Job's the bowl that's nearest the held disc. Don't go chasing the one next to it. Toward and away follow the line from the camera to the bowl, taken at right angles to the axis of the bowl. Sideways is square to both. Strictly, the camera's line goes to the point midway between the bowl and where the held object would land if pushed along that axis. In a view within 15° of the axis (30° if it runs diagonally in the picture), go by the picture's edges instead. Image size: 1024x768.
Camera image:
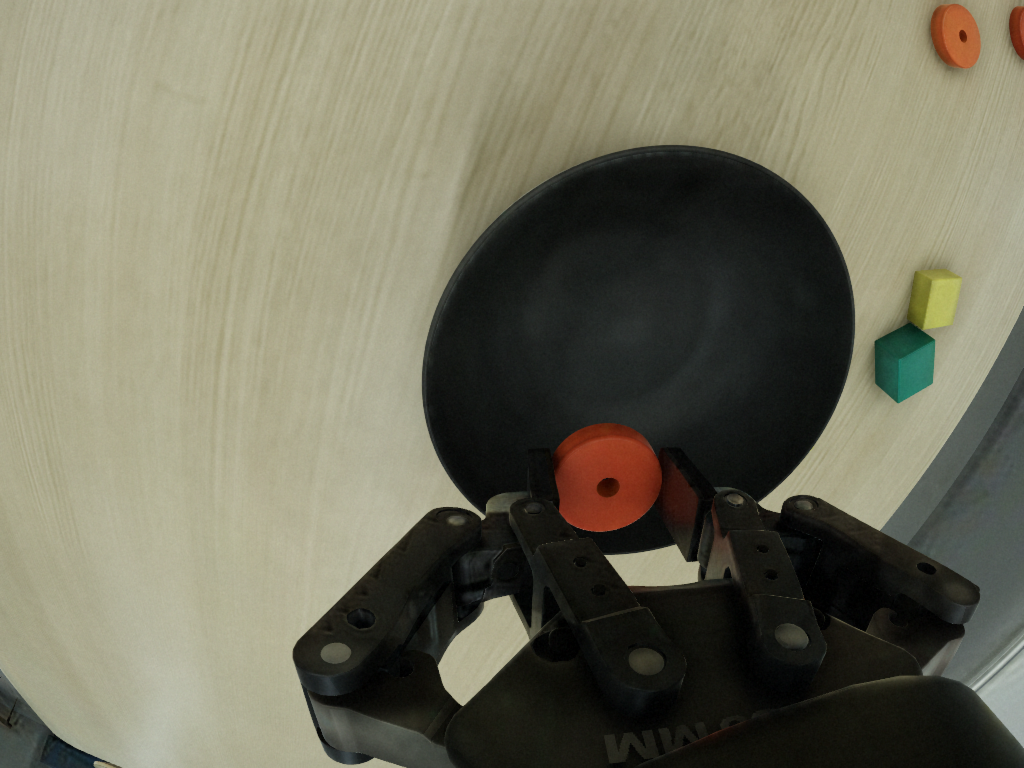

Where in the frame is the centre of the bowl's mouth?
[665, 392]
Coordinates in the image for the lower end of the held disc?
[601, 470]
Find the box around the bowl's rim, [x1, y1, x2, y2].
[427, 153, 851, 552]
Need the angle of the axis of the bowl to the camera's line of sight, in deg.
37
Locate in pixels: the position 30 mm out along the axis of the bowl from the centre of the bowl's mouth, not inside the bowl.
[695, 441]
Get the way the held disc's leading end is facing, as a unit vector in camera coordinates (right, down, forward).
[-0.02, -0.38, 0.93]
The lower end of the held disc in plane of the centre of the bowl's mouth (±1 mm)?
no
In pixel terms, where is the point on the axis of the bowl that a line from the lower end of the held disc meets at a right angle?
[684, 423]
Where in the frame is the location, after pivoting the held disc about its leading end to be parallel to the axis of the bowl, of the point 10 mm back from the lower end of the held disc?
[608, 490]
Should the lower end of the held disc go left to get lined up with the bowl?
no
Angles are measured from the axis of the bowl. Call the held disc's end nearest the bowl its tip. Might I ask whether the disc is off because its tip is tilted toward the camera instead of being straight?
No
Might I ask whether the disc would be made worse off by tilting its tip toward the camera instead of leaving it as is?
No
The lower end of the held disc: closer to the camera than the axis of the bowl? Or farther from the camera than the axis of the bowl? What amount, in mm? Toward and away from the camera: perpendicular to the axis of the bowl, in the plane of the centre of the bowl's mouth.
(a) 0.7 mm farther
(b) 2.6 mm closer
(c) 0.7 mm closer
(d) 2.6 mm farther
d
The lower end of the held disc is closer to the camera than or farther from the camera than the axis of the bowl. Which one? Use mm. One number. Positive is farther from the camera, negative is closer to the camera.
2.6
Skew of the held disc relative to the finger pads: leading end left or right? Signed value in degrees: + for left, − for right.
0
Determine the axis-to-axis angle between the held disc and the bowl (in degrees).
9
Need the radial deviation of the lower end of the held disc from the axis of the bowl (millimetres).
31.6
